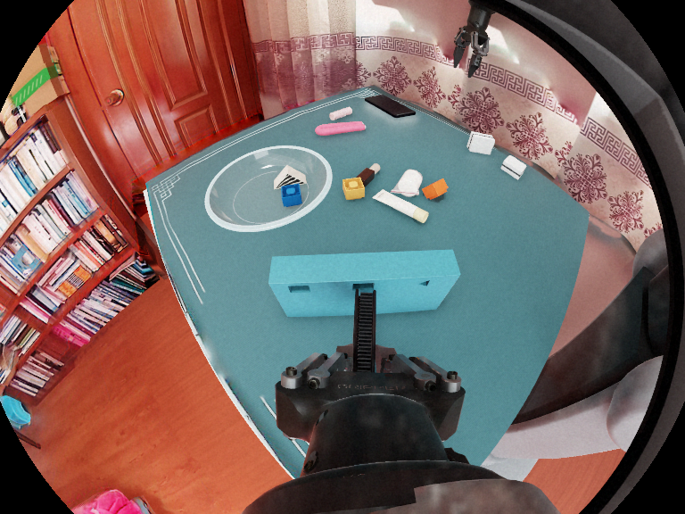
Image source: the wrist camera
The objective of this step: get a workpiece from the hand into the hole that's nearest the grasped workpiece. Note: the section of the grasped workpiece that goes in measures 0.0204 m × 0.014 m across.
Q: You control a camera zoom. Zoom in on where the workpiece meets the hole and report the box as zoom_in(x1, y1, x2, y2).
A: zoom_in(320, 250, 430, 360)
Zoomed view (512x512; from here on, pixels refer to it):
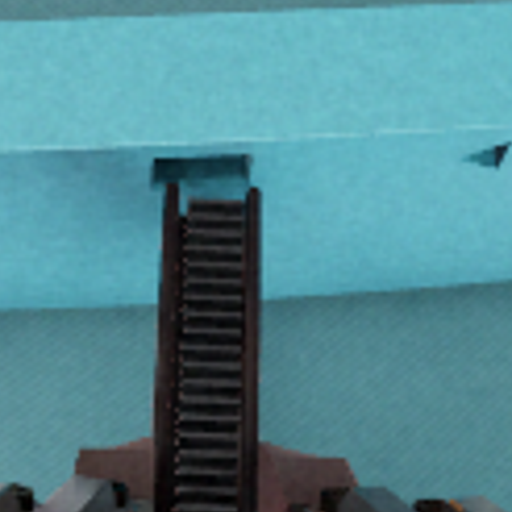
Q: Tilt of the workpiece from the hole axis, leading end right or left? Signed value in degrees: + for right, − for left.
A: 6
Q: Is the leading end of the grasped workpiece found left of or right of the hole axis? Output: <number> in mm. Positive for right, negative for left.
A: 2
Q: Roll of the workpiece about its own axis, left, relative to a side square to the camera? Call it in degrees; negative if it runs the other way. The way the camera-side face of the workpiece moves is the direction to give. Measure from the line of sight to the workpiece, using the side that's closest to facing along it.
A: -4
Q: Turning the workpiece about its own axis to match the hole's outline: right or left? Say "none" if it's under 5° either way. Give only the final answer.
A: none
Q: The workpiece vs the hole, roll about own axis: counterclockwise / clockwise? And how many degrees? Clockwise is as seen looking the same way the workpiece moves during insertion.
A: clockwise, 1°
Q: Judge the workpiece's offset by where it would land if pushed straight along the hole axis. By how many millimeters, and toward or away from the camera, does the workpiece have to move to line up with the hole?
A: 4 mm toward the camera.
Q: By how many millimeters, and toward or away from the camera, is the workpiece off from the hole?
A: 4 mm away from the camera.
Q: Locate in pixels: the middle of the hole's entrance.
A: [201, 173]
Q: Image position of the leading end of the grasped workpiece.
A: [211, 197]
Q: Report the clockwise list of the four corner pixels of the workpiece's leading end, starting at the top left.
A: [165, 180], [262, 185], [254, 213], [162, 209]
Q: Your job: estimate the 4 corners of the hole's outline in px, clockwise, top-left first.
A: [152, 158], [253, 153], [248, 186], [151, 191]
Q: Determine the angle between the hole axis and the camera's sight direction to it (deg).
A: 62°
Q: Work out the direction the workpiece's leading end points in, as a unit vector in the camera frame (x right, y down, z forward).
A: [0.07, -0.83, 0.56]
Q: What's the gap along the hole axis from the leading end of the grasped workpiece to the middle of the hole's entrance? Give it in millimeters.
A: 4 mm
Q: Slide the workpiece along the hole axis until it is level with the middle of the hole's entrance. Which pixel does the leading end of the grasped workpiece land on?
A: [209, 180]
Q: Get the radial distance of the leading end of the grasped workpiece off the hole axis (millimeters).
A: 4 mm
